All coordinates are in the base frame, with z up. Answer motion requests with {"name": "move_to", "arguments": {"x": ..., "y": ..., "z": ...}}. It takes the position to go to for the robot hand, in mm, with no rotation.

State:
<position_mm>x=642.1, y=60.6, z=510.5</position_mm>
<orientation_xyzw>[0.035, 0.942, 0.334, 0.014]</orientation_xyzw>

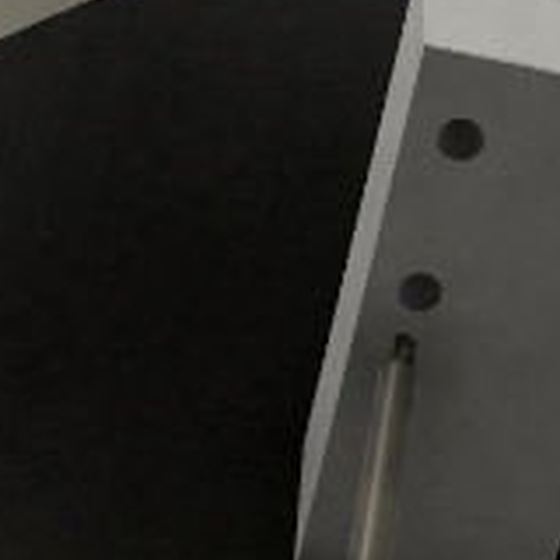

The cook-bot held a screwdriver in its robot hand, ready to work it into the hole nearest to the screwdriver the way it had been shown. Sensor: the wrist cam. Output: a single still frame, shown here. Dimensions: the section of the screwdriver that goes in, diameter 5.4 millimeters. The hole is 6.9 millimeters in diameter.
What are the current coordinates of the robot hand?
x=642.1, y=60.6, z=510.5

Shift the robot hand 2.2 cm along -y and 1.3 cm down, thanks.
{"name": "move_to", "arguments": {"x": 642.1, "y": 38.6, "z": 497.5}}
